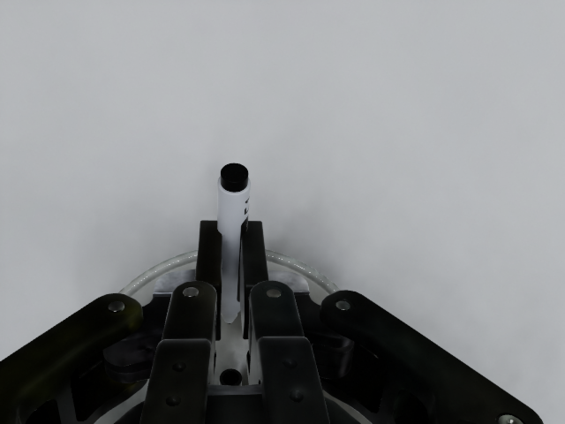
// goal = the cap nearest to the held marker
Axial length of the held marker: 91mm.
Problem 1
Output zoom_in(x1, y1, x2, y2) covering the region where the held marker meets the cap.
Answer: zoom_in(180, 260, 340, 420)
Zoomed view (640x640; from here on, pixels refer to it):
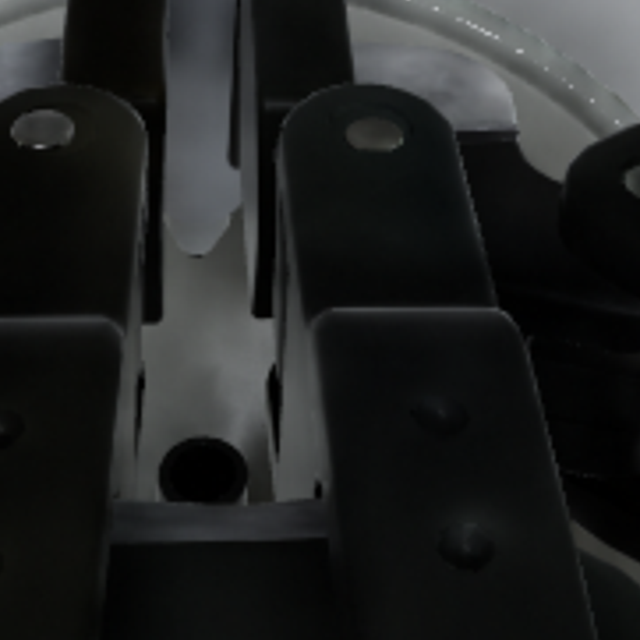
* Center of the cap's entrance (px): (203, 473)
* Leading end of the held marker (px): (195, 256)
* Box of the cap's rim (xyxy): [169, 445, 236, 502]
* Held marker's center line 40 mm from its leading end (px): (203, 43)
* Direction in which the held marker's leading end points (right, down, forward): [-0.09, 0.64, 0.76]
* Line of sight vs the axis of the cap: 35°
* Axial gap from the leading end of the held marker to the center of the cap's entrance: 31 mm
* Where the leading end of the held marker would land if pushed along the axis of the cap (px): (190, 435)
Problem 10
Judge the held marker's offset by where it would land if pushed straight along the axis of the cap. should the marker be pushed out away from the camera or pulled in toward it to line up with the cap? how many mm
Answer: pulled in toward the camera, 5 mm
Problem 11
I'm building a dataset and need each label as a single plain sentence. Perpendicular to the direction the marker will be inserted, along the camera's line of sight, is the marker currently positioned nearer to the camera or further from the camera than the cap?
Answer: It is positioned further from the camera.
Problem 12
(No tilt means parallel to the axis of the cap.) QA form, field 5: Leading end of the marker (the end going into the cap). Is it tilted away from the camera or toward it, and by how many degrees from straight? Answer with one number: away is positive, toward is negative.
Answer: 12°
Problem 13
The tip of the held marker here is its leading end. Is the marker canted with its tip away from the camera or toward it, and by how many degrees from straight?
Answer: Tip away from the camera, 12°
